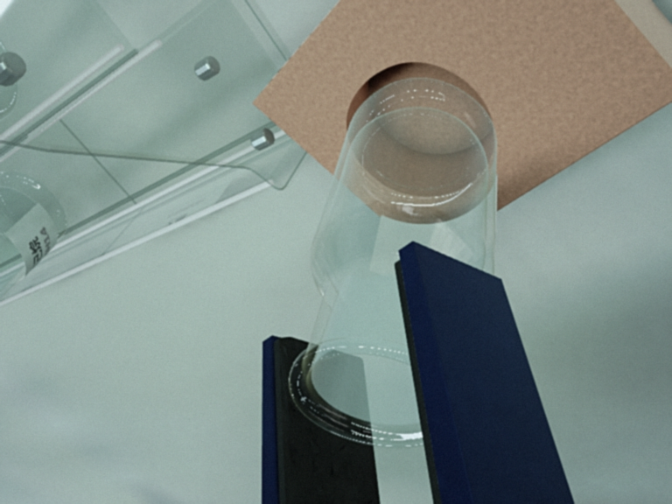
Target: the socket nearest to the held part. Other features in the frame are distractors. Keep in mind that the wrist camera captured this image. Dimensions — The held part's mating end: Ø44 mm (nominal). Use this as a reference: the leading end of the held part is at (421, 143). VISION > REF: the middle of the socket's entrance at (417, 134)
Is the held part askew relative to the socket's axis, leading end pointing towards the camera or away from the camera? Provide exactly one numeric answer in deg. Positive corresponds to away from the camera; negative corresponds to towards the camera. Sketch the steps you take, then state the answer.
Leading end at (421, 143)
50 mm back along its center line: (399, 261)
If it were straight, that would be at (380, 251)
The difference has a component of 3.3 px away from the camera
At about 3.05 px/mm, that's 3.3 / 3.05 = 1.1 mm
Its rear end leans asin(1.1 / 50) = 1° that way, so its leading end points towards the camera
Answer: -1

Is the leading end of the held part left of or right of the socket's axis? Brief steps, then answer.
Leading end at (421, 143), socket at (417, 134)
Gap along the axis ≈ 4.4 mm
Pushed straight in, it lands at (424, 135)
Its miss has a component of 6.1 px right
Scale that way ≈ 3.32 px/mm
Offset = 6.1 / 3.32 = 1.8 mm
Answer: Right

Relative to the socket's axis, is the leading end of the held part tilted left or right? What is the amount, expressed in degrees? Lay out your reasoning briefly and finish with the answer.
Leading end at (421, 143)
50 mm back along its center line: (399, 261)
If it were straight, that would be at (380, 251)
The difference has a component of 22.0 px right
At about 4.2 px/mm, that's 22.0 / 4.2 = 5.2 mm
Its rear end leans asin(5.2 / 50) = 6° that way, so its leading end points left
Answer: Left, 6 degrees
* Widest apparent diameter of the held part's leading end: 147 px
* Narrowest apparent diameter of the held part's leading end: 123 px
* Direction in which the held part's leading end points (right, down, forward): [0.20, -0.69, 0.70]
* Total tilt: 6 degrees
